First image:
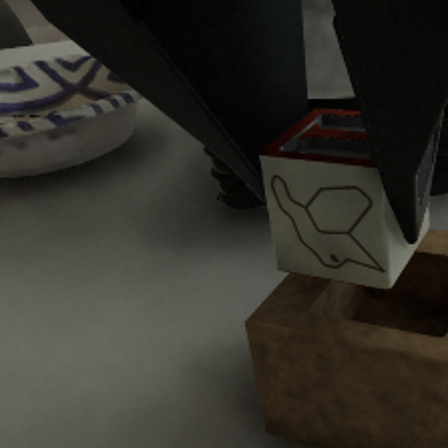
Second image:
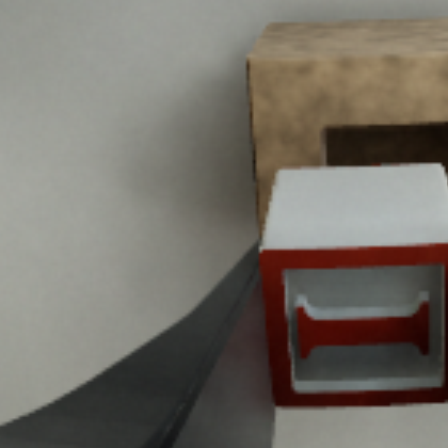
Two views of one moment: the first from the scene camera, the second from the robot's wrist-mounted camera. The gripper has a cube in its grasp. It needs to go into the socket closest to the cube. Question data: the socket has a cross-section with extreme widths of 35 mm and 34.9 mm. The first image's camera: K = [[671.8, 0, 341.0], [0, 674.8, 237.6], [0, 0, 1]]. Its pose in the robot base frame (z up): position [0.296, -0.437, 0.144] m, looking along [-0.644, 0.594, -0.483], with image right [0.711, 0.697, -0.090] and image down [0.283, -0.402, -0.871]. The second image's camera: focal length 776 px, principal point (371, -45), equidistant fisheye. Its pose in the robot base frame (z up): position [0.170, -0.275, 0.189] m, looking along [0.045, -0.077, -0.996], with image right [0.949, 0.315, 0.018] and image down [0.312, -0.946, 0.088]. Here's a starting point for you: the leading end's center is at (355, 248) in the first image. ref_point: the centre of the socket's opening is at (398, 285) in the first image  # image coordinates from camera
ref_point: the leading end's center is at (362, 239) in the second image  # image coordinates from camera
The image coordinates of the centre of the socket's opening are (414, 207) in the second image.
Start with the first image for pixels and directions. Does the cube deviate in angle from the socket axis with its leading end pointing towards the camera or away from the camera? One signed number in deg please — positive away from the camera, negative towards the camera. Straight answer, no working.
+2

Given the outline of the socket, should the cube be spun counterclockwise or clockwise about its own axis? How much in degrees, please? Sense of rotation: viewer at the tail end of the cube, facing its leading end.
0°

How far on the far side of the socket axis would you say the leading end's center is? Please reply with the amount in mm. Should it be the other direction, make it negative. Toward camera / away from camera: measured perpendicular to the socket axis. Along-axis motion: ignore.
+2.7

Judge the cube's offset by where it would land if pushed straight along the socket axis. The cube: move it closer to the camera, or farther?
Closer
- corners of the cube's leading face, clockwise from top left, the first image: (327, 213), (430, 227), (389, 291), (275, 270)
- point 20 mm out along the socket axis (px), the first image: (393, 215)
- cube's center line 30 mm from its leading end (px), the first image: (345, 136)
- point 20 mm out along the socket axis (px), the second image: (422, 253)
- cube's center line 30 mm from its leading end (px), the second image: (366, 330)
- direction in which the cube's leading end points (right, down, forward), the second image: [-0.03, -0.11, 0.99]
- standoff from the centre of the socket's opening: 10.2 mm
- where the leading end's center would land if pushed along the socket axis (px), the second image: (361, 217)
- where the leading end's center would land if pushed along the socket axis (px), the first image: (358, 282)

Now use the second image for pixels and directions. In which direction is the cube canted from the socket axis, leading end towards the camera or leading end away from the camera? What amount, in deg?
towards, 1°
